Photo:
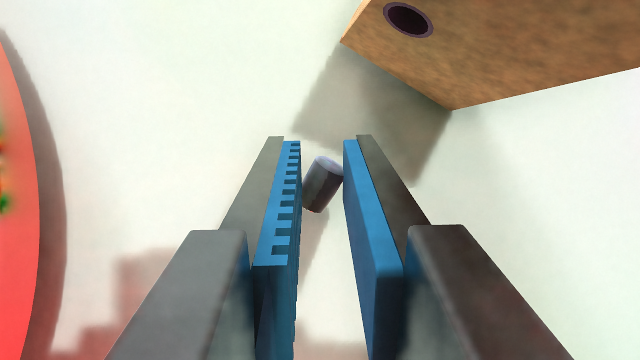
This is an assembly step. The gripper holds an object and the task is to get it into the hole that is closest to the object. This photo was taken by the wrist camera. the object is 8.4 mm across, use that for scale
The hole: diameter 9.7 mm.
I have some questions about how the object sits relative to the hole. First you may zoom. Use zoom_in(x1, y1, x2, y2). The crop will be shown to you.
zoom_in(250, 0, 560, 310)
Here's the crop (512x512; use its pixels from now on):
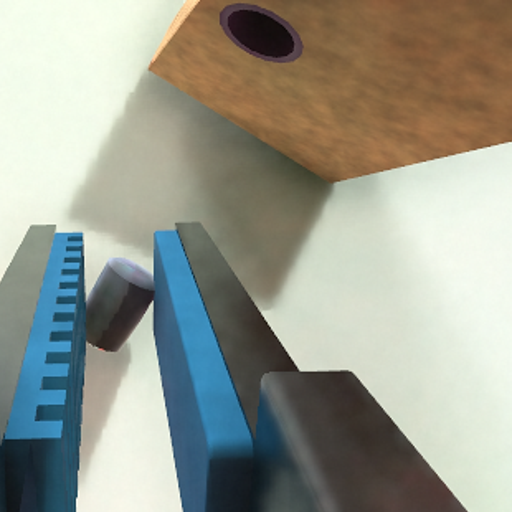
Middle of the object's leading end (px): (136, 270)
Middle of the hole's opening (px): (260, 34)
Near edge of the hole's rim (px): (269, 16)
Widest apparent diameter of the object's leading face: 59 px
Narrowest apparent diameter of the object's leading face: 17 px
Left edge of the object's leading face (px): (110, 255)
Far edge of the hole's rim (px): (251, 50)
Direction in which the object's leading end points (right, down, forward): [0.46, -0.82, -0.35]
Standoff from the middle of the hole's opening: 35 mm
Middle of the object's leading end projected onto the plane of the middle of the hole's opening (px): (250, 54)
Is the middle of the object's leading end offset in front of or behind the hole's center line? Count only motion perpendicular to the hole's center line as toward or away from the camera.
Behind
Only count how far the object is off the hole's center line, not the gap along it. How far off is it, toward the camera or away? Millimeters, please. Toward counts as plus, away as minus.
-6 mm
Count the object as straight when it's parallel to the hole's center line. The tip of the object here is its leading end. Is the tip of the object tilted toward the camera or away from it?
toward
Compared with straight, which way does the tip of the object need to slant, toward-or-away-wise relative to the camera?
Away from the camera
